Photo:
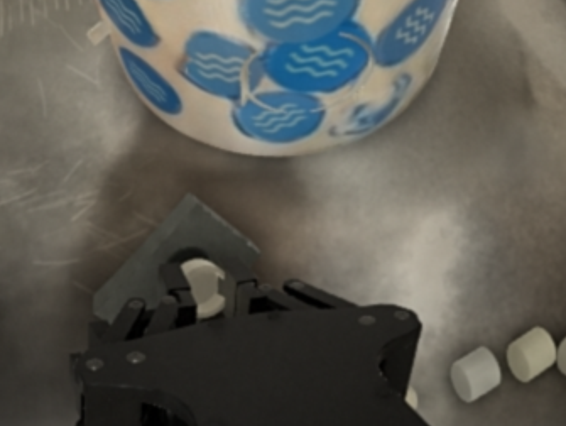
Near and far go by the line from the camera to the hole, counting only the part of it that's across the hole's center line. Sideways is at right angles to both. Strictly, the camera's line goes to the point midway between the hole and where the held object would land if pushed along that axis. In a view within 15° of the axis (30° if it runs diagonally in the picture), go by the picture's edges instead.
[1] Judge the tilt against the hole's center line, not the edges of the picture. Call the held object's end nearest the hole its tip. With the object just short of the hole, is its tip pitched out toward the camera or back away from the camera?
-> Back away from the camera
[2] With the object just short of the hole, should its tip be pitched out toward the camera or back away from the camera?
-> Out toward the camera
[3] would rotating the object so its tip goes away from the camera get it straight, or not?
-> no
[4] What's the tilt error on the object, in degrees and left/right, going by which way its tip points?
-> 7° left
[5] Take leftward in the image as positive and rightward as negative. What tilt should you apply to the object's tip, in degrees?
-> -7°
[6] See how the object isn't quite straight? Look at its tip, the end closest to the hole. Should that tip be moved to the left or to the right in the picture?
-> Right
